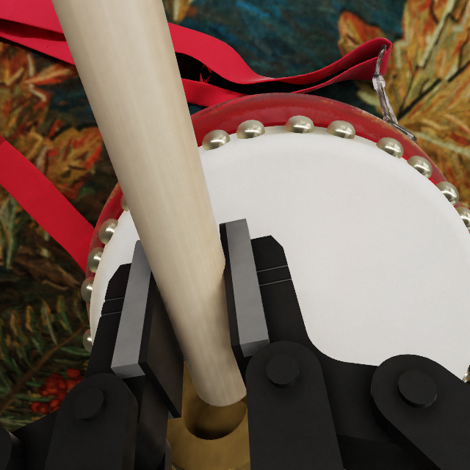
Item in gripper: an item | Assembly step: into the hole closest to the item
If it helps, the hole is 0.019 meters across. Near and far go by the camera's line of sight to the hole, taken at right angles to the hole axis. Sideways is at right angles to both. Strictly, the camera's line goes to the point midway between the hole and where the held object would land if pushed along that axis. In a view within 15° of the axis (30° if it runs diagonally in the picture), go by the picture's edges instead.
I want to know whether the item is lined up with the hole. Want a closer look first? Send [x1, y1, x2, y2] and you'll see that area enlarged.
[80, 180, 370, 470]
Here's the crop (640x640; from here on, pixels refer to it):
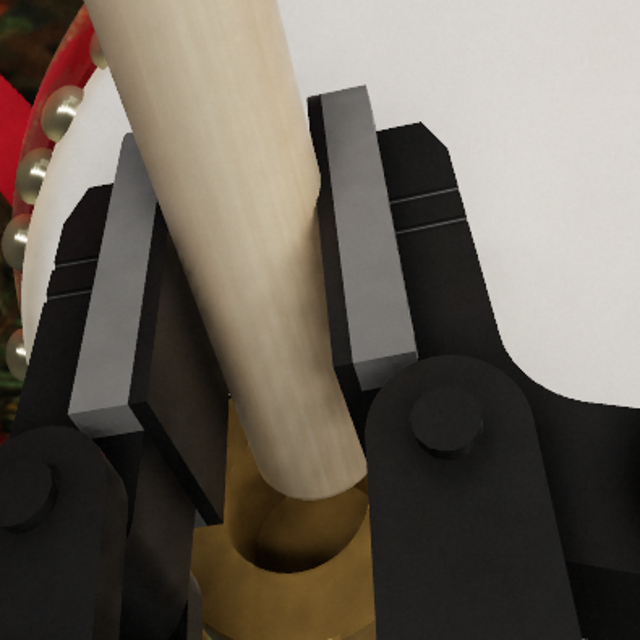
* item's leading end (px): [320, 450]
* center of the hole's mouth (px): [295, 493]
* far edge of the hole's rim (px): [268, 431]
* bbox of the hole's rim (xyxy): [221, 422, 369, 573]
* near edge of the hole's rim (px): [325, 563]
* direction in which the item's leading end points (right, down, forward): [0.20, 0.86, 0.47]
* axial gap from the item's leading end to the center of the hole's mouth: 9.6 mm
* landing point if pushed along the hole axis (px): [336, 487]
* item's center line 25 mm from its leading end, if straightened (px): [270, 327]
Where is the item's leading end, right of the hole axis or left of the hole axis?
right
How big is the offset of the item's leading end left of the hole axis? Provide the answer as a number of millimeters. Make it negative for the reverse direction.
-4.9
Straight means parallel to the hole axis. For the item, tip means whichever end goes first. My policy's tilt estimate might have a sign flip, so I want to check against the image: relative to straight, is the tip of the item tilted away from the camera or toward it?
The tip is tilted toward the camera.
